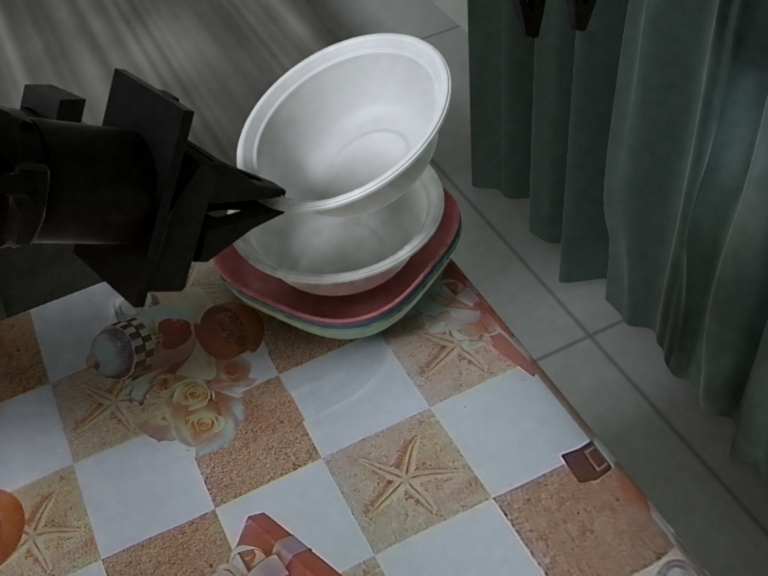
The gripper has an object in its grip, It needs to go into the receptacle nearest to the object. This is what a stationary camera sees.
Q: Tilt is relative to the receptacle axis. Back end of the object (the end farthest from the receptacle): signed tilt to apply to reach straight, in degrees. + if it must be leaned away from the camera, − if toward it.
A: 5°

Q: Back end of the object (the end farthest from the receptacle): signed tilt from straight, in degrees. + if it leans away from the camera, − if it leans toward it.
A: -5°

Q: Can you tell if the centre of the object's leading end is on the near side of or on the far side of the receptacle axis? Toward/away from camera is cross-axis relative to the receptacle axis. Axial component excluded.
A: far side

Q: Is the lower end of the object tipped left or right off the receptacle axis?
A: right

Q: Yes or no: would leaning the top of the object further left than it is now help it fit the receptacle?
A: no
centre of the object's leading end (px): [367, 164]
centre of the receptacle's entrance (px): [334, 201]
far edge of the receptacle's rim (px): [327, 140]
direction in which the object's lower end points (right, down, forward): [0.38, 0.55, 0.74]
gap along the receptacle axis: 21.1 mm
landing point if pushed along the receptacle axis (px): [370, 190]
